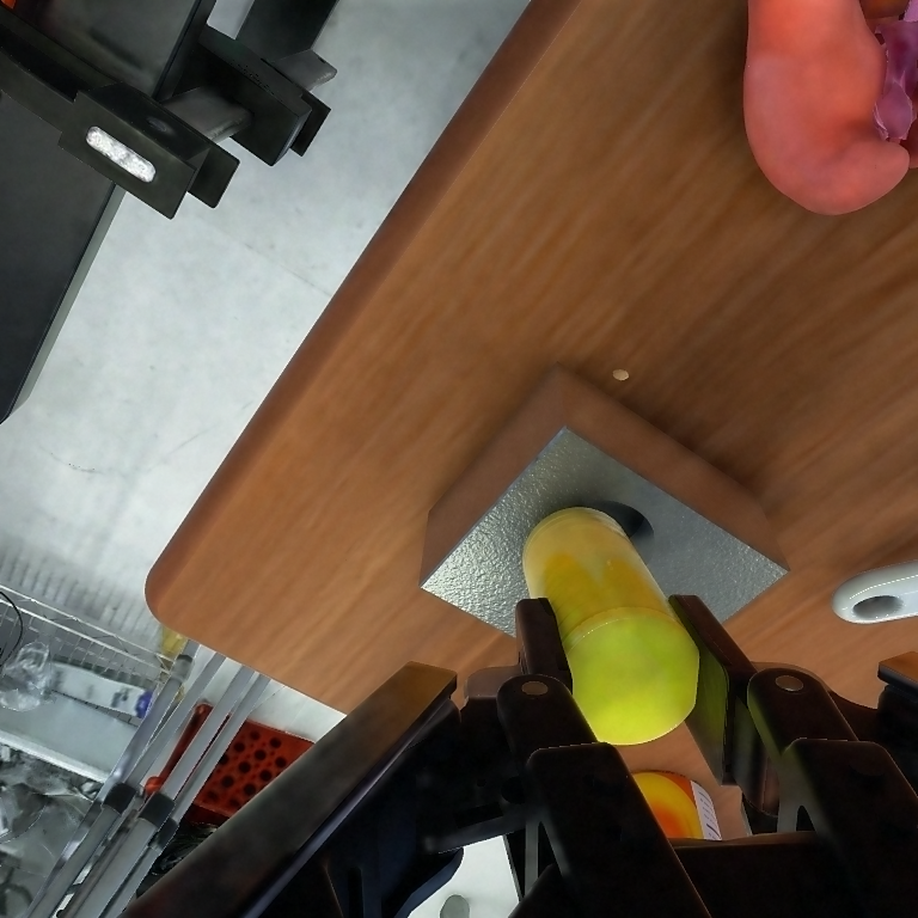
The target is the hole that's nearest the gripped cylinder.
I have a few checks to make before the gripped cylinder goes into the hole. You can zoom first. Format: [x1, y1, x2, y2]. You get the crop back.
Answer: [330, 408, 840, 918]
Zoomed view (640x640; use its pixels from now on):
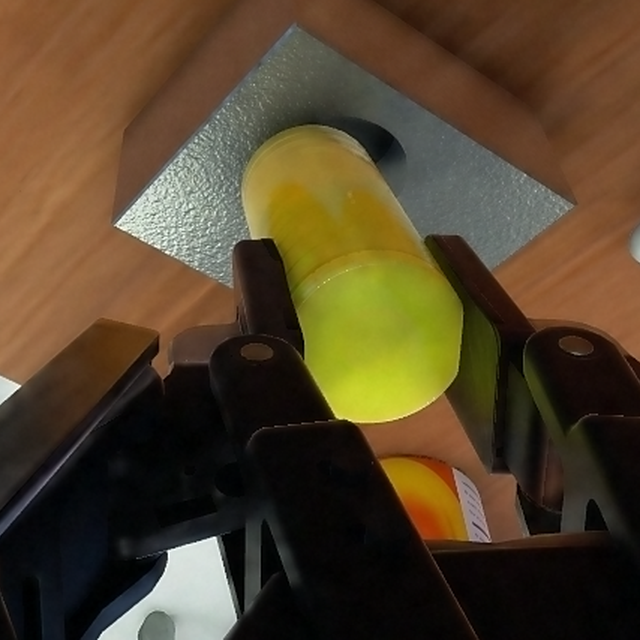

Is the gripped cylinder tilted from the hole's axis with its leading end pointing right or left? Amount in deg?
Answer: left, 8 degrees

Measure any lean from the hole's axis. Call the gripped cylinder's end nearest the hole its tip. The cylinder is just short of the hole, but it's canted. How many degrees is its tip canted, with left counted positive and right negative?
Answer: +8°

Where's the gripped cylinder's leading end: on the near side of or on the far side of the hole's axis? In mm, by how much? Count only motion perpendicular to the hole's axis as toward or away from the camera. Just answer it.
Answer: near side, 1.7 mm

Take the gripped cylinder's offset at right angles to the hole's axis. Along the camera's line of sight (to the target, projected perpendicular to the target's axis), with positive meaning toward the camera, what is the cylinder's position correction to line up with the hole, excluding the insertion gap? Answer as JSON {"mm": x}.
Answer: {"mm": -1.7}

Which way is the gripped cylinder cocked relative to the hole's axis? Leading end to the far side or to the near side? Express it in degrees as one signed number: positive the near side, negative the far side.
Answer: -16

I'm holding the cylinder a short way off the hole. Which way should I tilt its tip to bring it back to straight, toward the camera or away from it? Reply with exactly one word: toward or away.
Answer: toward

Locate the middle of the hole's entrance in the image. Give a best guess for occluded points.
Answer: [334, 173]

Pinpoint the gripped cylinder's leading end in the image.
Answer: [308, 187]

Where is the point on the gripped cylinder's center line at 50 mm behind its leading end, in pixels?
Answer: [361, 311]

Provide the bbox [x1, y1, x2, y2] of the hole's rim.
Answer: [263, 116, 407, 226]

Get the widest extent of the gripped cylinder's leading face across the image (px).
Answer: 136 px

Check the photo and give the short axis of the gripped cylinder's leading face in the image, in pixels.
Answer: 123 px

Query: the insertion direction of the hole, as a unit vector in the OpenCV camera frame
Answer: [0.05, -0.55, 0.83]

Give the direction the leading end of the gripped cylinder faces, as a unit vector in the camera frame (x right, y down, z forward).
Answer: [-0.03, -0.28, 0.96]

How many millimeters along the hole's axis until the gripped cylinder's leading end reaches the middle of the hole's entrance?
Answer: 5.4 mm

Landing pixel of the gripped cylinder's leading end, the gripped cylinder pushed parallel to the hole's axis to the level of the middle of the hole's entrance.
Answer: [306, 171]

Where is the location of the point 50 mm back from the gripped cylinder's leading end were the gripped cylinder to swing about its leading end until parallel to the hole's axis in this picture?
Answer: [331, 379]

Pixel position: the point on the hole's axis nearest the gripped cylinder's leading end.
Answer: [337, 189]

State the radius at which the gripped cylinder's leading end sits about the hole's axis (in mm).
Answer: 6.3 mm
